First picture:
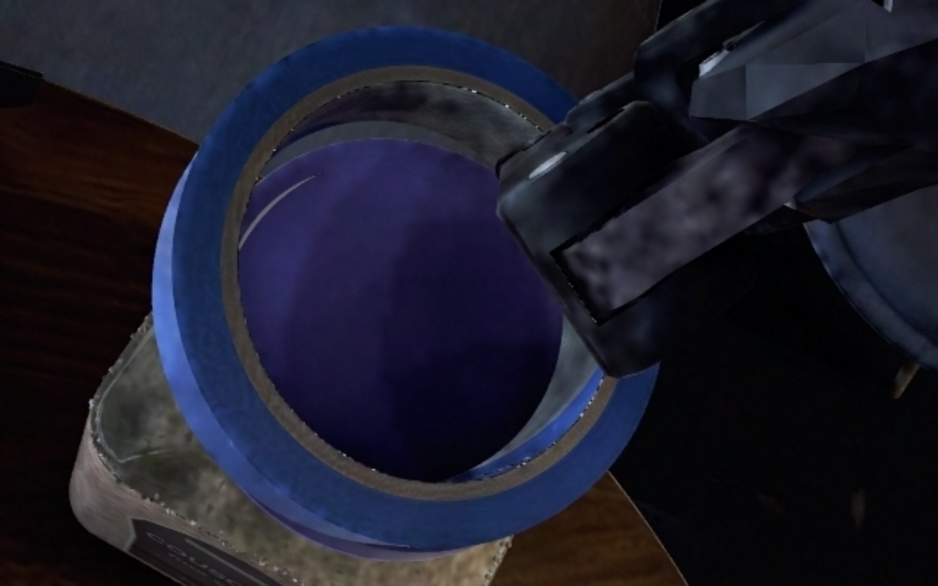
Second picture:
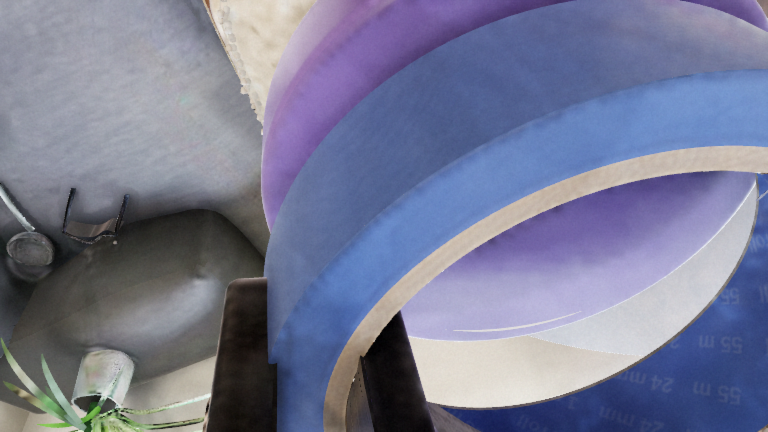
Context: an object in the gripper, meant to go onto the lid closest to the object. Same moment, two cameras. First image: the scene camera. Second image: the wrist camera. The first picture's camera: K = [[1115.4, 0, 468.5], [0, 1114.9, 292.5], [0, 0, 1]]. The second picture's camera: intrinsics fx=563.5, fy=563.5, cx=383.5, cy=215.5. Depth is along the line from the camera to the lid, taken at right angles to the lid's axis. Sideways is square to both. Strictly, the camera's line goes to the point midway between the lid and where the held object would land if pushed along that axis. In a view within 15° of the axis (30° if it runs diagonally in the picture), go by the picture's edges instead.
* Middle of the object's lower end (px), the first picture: (398, 298)
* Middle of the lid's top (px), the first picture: (416, 331)
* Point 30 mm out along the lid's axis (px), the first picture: (465, 287)
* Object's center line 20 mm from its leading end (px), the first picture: (434, 279)
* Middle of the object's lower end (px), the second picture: (545, 279)
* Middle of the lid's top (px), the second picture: (517, 203)
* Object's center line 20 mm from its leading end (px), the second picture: (595, 371)
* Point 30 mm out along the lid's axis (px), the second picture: (569, 343)
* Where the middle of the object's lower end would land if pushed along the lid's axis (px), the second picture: (527, 230)
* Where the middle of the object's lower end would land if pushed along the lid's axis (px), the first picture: (381, 316)
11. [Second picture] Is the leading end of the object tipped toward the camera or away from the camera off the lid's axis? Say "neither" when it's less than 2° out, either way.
Away
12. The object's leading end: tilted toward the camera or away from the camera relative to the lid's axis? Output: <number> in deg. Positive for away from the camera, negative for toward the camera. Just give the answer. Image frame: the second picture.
5
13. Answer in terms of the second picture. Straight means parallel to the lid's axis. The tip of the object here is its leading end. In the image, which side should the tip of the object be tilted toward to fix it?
Right
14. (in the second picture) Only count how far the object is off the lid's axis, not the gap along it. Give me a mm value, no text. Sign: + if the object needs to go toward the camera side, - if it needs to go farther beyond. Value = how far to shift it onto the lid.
8.3
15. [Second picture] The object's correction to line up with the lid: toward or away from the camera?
Toward
